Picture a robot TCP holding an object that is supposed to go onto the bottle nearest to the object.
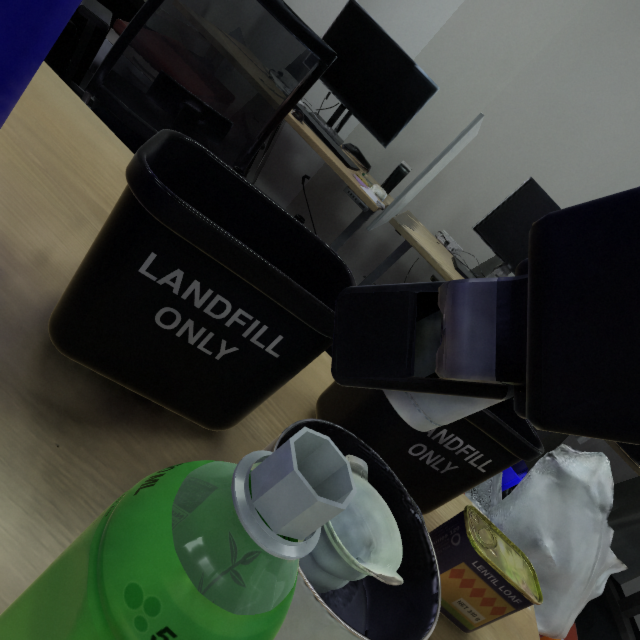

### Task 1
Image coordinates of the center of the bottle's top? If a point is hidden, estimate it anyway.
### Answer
[323, 465]
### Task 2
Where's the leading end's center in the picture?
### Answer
[400, 374]
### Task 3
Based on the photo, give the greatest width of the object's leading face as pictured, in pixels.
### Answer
123
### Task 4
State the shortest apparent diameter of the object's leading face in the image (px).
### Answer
44
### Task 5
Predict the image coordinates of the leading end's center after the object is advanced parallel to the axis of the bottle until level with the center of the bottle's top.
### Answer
[311, 447]
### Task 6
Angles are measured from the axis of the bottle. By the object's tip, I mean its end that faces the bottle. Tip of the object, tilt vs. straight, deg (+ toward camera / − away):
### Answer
-1.6°
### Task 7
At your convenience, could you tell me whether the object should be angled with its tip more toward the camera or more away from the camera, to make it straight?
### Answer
Toward
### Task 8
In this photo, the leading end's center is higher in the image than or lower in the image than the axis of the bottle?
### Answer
Higher
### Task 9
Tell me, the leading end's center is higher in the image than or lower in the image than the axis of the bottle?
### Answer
Higher
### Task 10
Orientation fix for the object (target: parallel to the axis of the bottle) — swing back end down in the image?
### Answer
No
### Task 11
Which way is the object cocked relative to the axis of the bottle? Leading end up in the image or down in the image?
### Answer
Up
